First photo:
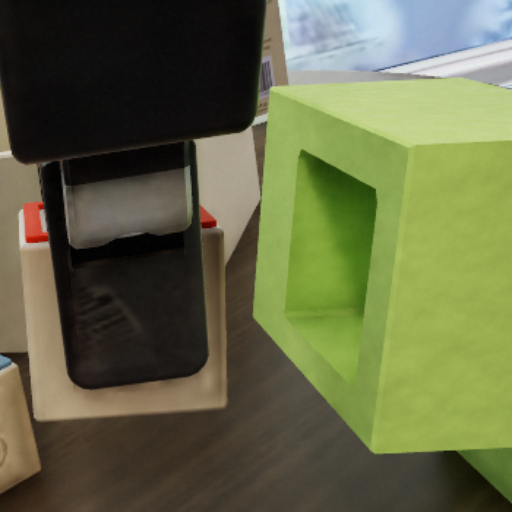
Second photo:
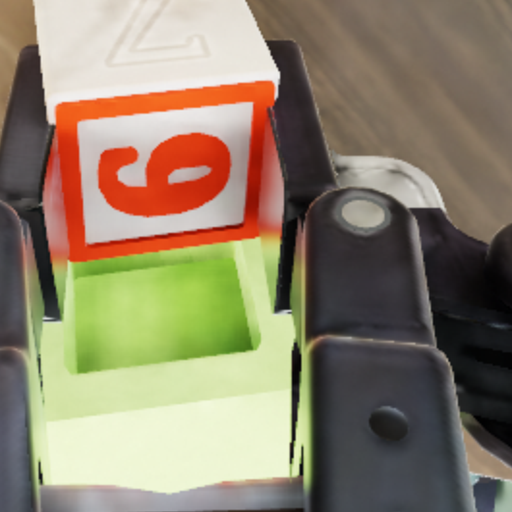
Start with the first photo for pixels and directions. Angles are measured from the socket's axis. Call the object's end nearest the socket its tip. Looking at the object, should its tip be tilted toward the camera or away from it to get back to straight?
away
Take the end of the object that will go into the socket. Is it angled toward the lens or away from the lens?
Toward the lens
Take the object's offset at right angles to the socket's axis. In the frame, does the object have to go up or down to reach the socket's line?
It has to go up in the frame.
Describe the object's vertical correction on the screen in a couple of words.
Move it up
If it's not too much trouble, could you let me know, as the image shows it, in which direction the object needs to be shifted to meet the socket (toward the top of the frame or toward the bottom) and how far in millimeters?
Toward the top of the frame, 4 mm
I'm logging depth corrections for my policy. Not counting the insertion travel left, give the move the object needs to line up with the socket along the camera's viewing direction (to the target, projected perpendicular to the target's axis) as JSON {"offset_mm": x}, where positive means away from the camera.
{"offset_mm": -3}
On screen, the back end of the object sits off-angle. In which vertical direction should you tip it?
Up
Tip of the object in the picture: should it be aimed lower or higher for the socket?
lower
